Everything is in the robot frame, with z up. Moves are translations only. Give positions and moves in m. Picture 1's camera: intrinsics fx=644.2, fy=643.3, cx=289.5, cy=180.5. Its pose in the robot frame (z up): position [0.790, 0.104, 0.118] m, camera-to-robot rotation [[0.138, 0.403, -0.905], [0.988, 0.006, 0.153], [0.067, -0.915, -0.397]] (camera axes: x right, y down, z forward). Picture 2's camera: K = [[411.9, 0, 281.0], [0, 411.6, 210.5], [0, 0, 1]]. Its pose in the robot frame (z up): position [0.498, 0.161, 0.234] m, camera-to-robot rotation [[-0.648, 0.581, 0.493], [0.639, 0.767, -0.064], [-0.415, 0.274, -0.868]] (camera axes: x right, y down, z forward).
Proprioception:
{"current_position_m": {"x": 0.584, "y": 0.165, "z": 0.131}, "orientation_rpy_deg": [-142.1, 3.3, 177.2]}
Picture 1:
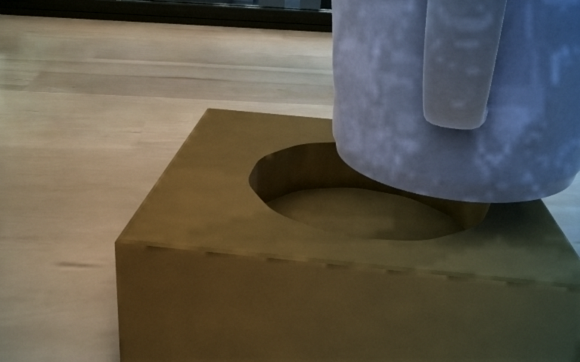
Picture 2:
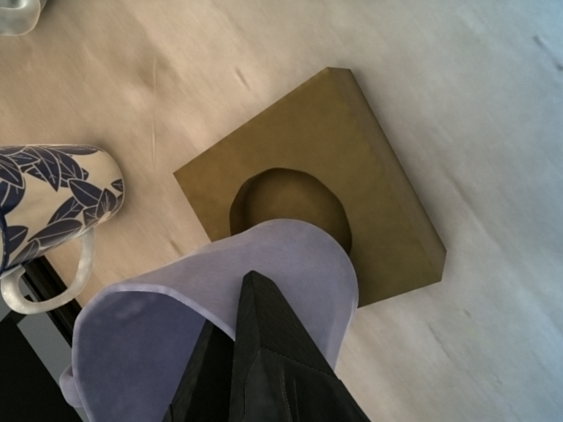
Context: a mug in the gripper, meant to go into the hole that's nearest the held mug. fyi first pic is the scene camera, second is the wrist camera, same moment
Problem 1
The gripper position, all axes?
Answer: {"x": 0.584, "y": 0.165, "z": 0.131}

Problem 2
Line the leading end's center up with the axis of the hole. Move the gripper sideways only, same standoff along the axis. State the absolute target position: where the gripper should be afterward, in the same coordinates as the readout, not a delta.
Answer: {"x": 0.577, "y": 0.143, "z": 0.131}
